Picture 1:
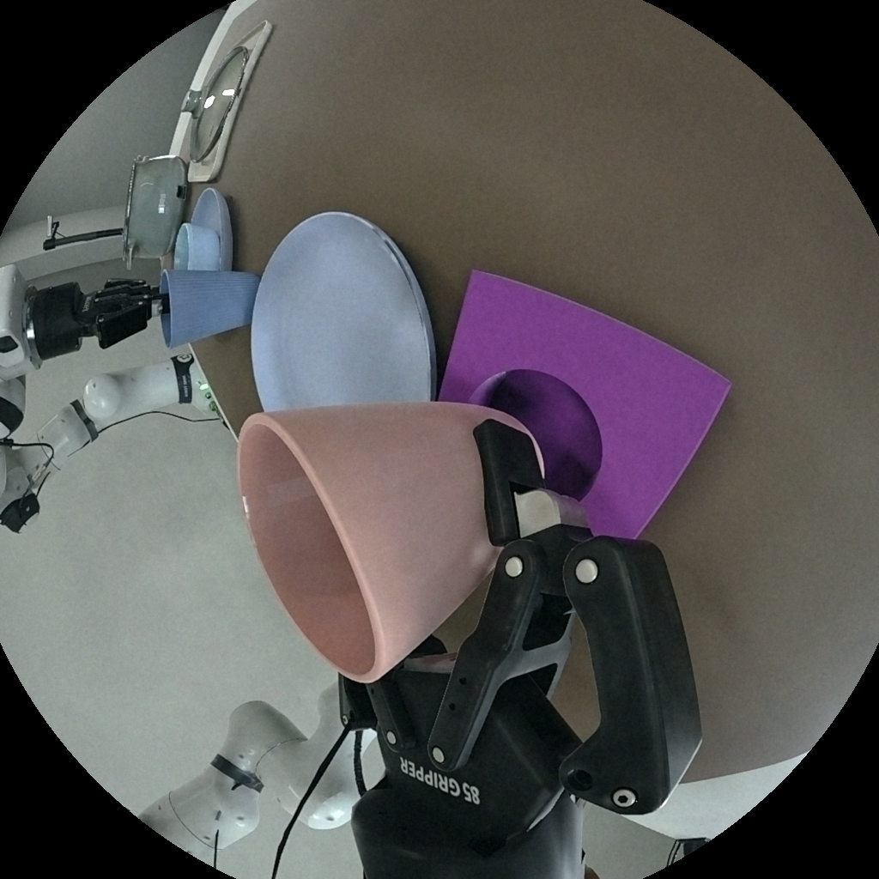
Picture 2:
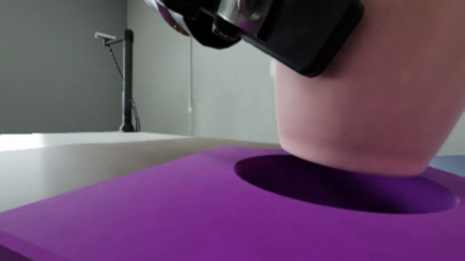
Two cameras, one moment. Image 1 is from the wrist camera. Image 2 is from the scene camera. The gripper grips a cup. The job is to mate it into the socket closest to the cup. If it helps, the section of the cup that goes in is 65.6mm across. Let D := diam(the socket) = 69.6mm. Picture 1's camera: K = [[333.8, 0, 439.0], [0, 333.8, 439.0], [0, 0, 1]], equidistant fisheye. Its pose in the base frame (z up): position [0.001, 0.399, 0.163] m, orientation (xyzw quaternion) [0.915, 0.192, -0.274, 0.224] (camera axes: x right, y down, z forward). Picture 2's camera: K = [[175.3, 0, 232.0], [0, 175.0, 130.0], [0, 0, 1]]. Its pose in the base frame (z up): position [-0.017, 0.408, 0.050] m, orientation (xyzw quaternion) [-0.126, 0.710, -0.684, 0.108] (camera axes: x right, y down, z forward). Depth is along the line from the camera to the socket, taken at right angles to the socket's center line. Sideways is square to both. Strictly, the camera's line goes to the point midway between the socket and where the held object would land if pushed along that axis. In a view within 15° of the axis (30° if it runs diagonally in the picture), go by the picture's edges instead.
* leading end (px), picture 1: [492, 465]
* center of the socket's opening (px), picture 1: [525, 446]
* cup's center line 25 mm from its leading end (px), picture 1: [460, 481]
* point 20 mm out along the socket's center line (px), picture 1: [507, 463]
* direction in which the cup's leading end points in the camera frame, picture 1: [0.65, -0.19, 0.74]
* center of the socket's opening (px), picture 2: [319, 169]
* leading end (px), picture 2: [338, 155]
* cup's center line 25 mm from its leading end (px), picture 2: [348, 101]
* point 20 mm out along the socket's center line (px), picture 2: [321, 120]
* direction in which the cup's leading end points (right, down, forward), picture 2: [-0.09, 0.99, 0.14]
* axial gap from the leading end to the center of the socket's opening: 4.3 mm
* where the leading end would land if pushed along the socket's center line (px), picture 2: [338, 164]
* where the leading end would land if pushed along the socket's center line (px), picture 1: [496, 462]
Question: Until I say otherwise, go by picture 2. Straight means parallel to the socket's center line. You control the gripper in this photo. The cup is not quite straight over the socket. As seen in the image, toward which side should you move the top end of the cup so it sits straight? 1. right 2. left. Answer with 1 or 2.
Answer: 2
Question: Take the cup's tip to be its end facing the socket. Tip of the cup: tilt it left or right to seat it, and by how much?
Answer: Right by 6.6°
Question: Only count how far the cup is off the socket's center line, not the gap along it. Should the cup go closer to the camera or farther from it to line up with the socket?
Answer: Closer
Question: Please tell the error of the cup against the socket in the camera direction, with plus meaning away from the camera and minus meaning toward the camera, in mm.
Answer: +16.7 mm
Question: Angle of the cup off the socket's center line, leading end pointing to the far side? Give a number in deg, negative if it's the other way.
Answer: 3.0
